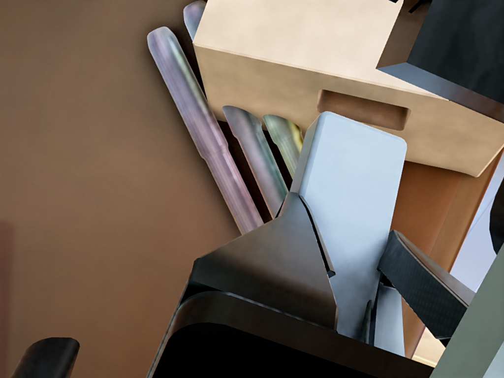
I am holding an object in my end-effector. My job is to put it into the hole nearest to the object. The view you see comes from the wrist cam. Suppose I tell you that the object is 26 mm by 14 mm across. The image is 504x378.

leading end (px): (357, 132)
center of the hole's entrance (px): (362, 110)
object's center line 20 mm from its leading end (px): (341, 197)
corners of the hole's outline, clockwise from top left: (318, 88), (412, 108), (402, 131), (316, 112)
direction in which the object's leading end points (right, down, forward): [0.27, -0.91, 0.32]
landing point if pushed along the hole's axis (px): (364, 103)
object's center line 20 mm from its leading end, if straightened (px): (340, 197)

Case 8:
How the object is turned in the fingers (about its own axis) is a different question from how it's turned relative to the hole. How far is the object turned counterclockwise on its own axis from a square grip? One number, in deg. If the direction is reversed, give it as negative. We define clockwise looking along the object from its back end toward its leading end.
0

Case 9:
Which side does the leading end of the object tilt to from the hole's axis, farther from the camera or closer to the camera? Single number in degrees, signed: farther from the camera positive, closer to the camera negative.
0

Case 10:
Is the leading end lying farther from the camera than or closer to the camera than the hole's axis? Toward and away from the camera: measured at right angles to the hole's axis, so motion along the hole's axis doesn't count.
closer

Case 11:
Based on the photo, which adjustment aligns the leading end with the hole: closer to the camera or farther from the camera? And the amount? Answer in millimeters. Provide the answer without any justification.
4.6 mm farther

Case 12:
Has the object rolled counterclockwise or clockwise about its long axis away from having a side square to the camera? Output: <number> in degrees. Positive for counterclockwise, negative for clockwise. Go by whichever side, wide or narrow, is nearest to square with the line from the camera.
-17

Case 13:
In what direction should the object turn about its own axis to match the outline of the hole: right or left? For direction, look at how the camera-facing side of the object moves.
left

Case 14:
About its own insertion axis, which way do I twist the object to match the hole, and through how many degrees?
Counterclockwise, through 16 degrees.
